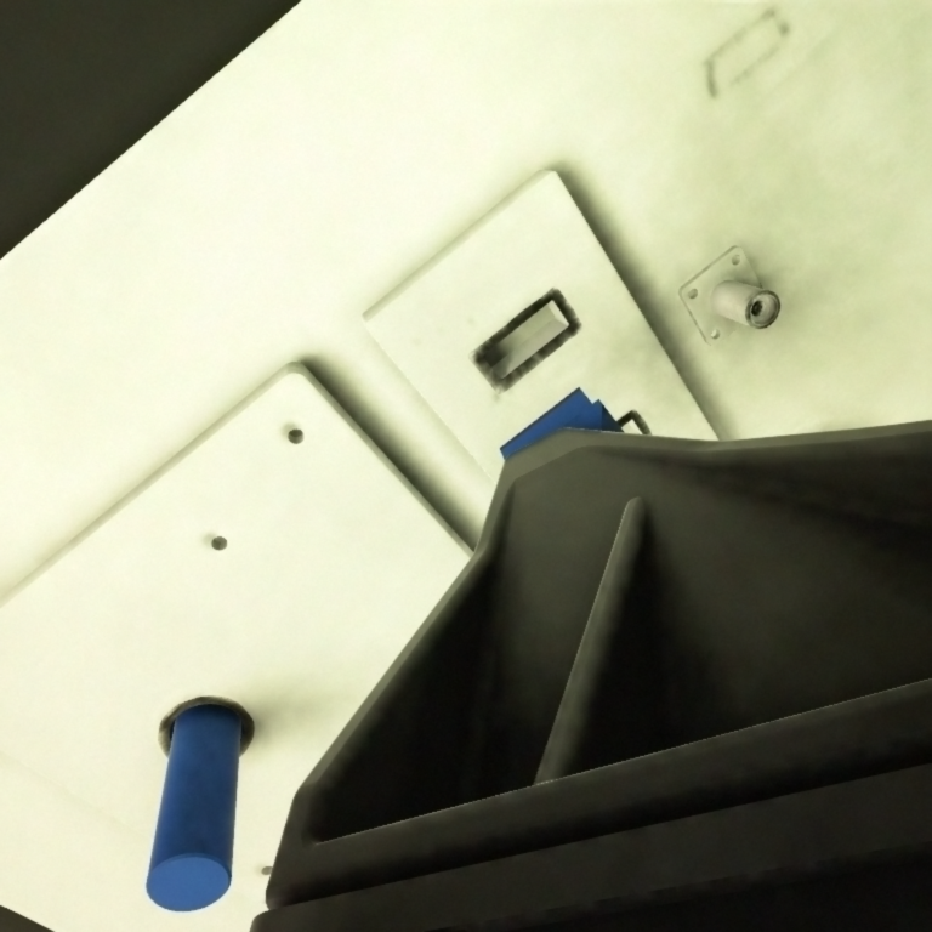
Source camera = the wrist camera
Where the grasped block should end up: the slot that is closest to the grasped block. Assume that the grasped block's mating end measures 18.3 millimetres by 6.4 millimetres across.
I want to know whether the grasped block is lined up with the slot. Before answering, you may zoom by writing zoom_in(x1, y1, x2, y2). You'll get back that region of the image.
zoom_in(350, 230, 650, 530)
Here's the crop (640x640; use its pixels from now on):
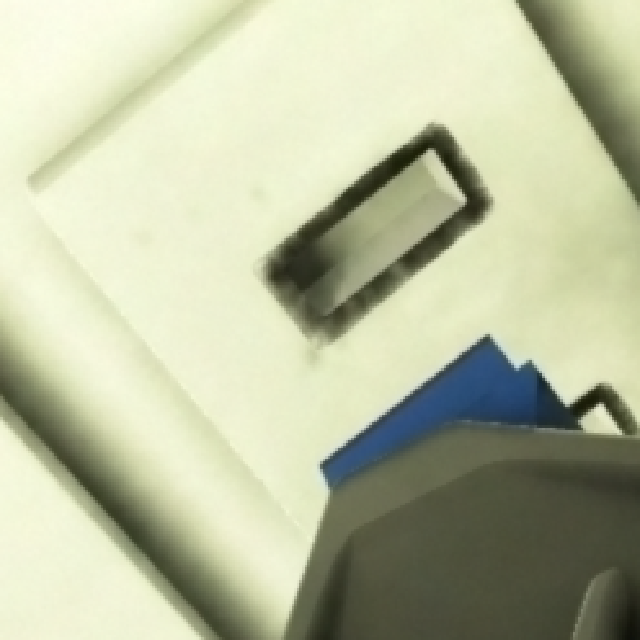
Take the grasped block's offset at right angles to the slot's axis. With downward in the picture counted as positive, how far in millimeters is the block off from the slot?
+9 mm
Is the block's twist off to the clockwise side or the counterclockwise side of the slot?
counterclockwise
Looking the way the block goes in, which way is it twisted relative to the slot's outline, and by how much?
Counterclockwise, 3°
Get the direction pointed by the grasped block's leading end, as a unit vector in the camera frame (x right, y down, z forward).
[-0.14, -0.46, 0.88]
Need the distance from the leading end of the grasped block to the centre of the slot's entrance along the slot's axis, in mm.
30
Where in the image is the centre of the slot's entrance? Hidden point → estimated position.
(377, 235)
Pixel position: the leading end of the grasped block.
(423, 425)
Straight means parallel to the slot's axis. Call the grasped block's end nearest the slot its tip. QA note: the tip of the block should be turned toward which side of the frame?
Left
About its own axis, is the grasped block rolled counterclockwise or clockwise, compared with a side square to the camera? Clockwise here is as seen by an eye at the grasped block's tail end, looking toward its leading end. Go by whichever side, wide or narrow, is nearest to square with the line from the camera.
counterclockwise
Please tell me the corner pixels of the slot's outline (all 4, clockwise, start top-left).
(281, 267), (432, 145), (471, 204), (323, 322)
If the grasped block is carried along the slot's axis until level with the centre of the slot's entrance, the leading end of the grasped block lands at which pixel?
(328, 326)
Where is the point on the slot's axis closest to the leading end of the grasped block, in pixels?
(483, 317)
